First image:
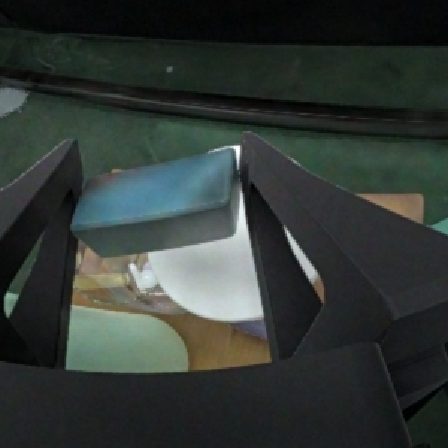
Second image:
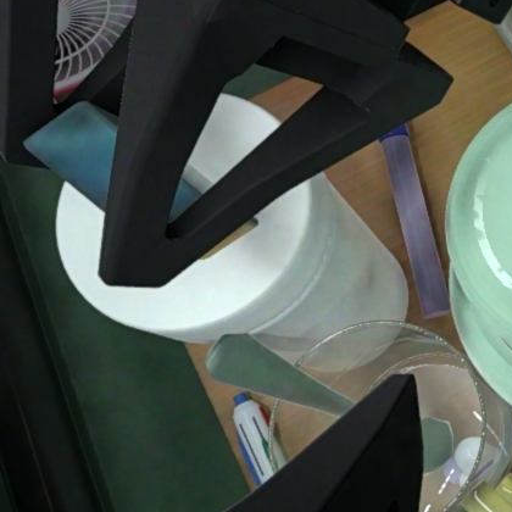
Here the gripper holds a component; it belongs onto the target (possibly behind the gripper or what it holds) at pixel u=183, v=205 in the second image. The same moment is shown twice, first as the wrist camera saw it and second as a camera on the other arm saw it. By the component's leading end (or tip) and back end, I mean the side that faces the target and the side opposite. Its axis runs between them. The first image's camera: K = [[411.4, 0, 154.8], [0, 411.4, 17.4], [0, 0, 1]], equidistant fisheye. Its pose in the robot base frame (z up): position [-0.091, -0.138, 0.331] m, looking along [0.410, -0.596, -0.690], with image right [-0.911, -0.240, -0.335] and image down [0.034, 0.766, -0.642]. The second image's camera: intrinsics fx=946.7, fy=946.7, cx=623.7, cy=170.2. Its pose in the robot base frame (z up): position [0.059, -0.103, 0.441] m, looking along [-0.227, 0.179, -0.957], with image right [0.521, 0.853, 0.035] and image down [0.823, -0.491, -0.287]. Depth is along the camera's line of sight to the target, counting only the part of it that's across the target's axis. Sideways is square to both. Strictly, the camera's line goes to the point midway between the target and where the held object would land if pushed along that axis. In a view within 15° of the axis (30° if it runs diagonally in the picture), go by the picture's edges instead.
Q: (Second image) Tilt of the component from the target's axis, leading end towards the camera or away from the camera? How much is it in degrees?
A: Towards, 8°

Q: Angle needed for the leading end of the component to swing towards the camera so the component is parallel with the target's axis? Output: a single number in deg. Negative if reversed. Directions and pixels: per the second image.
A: -8

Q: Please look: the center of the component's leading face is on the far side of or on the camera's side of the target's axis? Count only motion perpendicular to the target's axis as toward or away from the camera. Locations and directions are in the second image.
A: Camera's side

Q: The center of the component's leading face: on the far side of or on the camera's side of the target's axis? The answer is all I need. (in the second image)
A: Camera's side
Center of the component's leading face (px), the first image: (171, 225)
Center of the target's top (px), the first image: (233, 229)
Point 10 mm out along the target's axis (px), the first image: (229, 223)
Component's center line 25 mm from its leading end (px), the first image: (152, 191)
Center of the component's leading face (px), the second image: (177, 198)
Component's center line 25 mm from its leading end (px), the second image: (111, 170)
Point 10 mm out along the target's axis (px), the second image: (168, 196)
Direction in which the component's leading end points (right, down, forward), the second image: [0.13, 0.27, 0.95]
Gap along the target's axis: 33.3 mm
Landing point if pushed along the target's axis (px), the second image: (226, 228)
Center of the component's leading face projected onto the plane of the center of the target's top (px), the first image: (198, 244)
